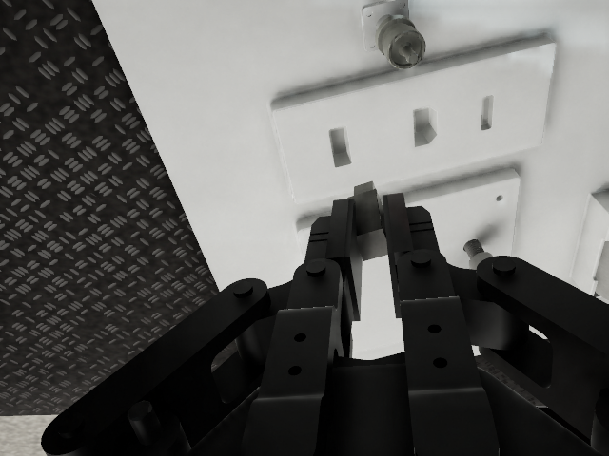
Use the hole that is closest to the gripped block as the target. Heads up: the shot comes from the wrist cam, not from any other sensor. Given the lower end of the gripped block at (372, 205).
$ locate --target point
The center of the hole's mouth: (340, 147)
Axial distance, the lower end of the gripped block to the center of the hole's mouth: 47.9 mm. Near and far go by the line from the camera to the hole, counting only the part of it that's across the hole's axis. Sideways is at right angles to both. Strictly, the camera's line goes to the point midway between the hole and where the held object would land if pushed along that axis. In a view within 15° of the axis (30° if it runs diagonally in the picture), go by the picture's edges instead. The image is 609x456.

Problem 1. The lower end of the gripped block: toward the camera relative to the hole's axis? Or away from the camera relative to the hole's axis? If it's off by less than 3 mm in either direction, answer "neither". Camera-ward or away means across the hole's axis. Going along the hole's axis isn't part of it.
Toward
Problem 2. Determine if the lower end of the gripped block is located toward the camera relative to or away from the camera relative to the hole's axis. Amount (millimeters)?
Toward, 5.1 mm
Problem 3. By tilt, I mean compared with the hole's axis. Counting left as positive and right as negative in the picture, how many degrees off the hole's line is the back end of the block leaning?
10.1°
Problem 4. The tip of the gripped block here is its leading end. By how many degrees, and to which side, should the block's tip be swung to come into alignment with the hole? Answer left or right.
10.1 degrees, left
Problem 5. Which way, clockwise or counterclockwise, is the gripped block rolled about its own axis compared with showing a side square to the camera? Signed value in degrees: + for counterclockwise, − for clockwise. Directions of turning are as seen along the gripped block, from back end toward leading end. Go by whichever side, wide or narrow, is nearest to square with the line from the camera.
18.1
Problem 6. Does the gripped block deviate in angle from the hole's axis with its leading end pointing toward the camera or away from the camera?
Away
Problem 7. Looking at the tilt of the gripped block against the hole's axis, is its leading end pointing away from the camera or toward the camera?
Away
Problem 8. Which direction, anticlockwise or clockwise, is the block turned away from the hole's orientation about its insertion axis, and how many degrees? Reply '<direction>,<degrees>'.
anticlockwise,12.2
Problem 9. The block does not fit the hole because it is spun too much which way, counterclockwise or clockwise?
counterclockwise
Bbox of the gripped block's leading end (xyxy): [353, 180, 389, 229]
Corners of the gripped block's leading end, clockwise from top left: (353, 186), (372, 180), (389, 224), (371, 229)
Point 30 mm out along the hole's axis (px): (356, 189)
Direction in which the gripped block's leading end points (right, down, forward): [0.10, -0.52, 0.85]
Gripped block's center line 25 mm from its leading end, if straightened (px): (391, 254)
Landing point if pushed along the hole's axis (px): (343, 135)
